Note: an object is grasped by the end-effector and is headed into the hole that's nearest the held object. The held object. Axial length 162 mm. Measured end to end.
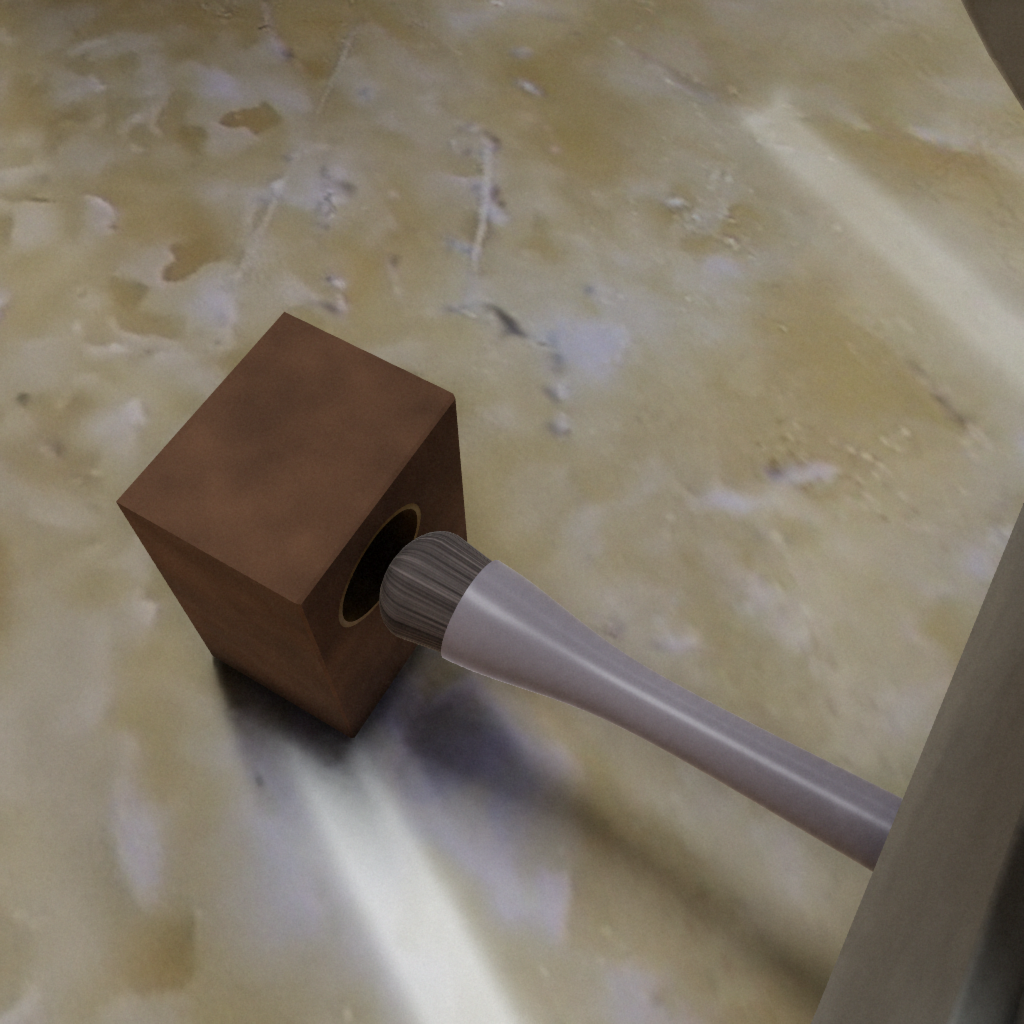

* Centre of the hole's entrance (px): (381, 565)
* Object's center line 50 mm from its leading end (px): (710, 739)
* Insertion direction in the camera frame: [-0.86, -0.44, 0.26]
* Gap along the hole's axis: 2 mm
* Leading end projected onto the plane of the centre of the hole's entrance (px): (379, 559)
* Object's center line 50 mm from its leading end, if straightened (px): (711, 738)
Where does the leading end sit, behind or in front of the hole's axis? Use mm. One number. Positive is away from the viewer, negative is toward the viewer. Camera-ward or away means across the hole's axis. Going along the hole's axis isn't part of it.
-2
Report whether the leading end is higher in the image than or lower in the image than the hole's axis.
Higher
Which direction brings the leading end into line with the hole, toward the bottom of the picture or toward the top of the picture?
Down
